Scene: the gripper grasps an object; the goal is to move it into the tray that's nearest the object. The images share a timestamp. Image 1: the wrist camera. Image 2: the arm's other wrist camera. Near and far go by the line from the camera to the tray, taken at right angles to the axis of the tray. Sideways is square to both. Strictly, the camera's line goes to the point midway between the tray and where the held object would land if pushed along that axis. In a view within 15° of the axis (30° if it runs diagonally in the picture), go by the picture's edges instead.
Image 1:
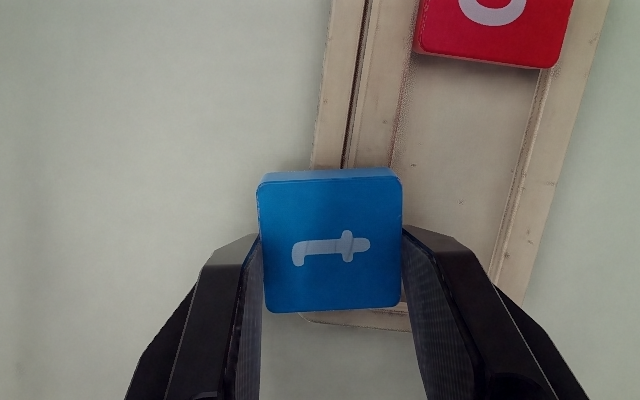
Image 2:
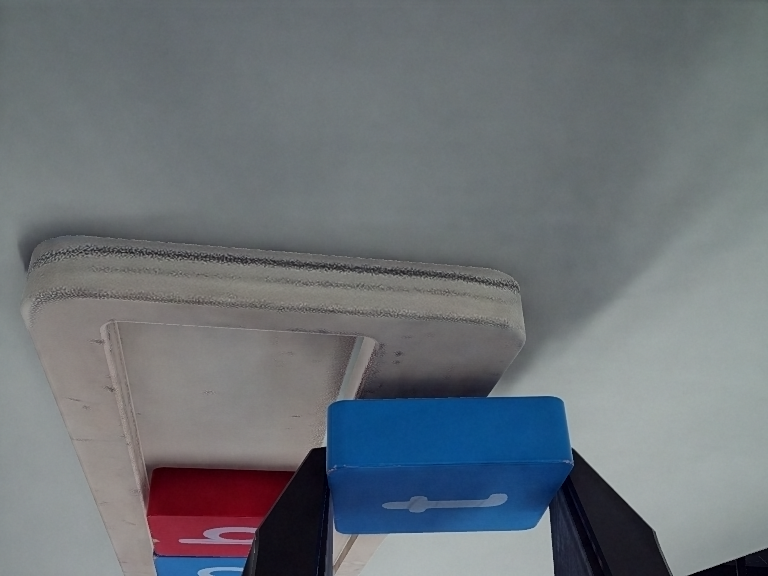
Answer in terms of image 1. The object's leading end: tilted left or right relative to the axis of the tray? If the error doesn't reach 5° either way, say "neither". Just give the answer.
neither
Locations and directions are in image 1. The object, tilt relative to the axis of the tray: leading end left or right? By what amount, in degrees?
0°
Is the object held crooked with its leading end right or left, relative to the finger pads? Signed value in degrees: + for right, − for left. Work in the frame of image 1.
1
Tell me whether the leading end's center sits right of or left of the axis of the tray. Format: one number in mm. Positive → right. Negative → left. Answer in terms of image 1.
-30.8
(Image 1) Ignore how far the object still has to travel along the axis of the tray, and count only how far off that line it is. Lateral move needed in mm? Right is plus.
30.8 mm
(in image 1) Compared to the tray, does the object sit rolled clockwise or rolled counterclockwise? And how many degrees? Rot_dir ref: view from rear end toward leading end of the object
Counterclockwise, 10°
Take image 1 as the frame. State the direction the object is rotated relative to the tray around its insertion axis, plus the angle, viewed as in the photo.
counterclockwise, 10°
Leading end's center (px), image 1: [329, 233]
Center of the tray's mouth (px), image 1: [452, 195]
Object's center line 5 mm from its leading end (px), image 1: [330, 240]
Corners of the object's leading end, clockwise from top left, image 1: [258, 172], [395, 166], [394, 288], [269, 295]
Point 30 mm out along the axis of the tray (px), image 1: [501, 239]
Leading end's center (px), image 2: [438, 441]
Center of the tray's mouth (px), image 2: [236, 431]
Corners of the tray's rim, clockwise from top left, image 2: [101, 321], [378, 338], [317, 498], [141, 493]
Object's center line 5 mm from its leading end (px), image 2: [440, 473]
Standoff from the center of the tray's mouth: 4.9 mm
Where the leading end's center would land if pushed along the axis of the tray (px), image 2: [436, 410]
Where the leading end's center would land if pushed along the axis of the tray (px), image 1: [328, 226]
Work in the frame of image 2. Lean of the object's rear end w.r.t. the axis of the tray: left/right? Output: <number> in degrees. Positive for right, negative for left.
0
